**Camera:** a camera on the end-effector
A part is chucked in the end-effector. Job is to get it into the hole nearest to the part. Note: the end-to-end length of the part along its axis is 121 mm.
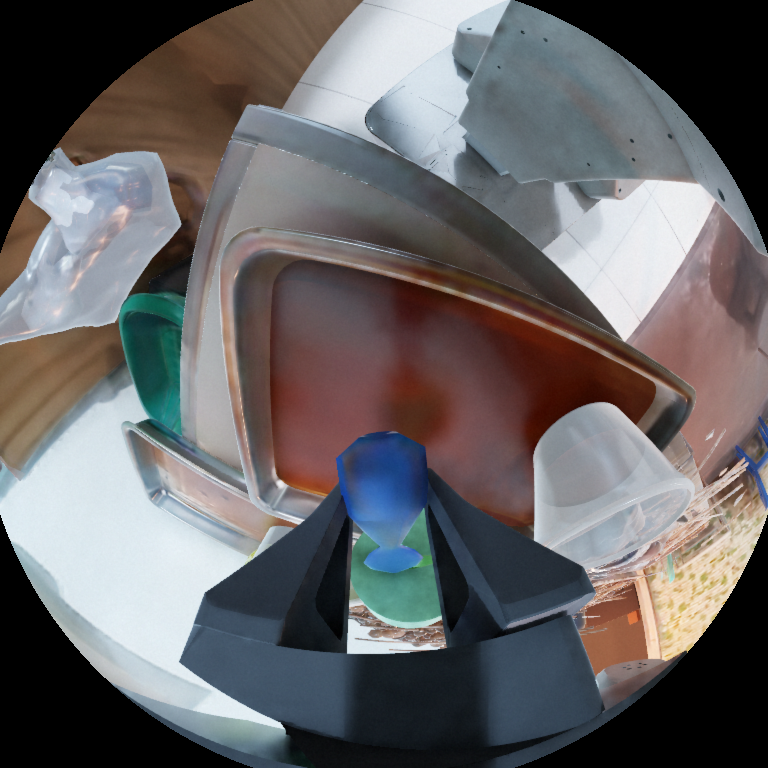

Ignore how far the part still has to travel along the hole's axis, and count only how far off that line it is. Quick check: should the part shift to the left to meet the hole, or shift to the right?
It should shift to the right.
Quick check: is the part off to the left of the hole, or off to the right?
It's off to the left.
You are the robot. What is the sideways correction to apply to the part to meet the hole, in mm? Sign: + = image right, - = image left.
+11.0 mm
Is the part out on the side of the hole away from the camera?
No
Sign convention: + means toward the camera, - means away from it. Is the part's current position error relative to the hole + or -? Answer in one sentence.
The error is +.
